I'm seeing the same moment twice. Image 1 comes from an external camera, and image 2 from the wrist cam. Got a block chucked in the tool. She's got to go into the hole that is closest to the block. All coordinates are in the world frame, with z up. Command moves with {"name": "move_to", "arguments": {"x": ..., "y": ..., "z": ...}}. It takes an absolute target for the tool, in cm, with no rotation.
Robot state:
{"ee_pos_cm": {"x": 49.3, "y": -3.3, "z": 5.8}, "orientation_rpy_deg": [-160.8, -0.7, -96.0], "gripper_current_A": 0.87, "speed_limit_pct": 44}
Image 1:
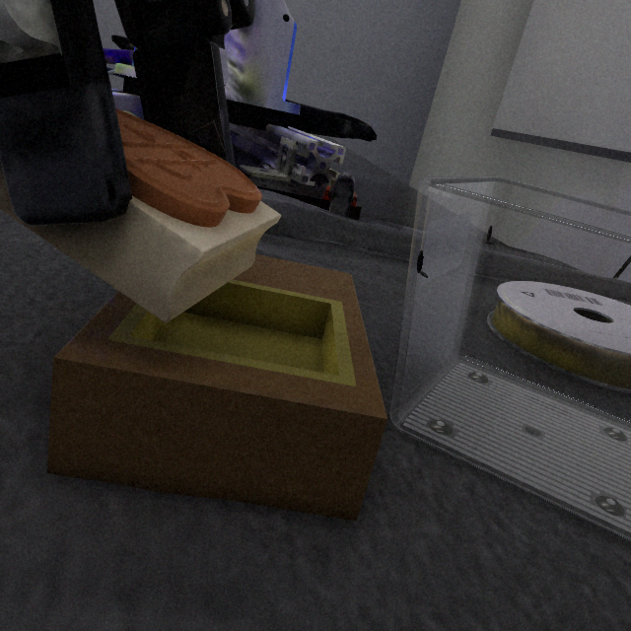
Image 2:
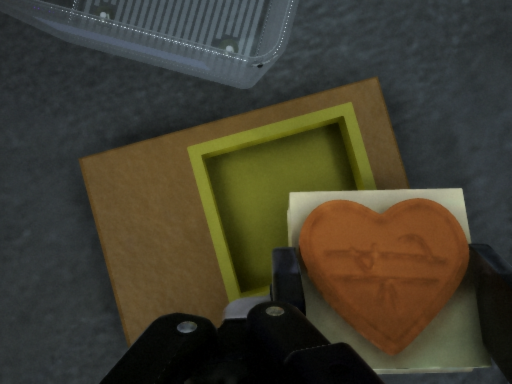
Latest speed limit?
44%

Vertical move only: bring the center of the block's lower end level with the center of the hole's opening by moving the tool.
{"name": "move_to", "arguments": {"x": 49.3, "y": -3.3, "z": 3.6}}
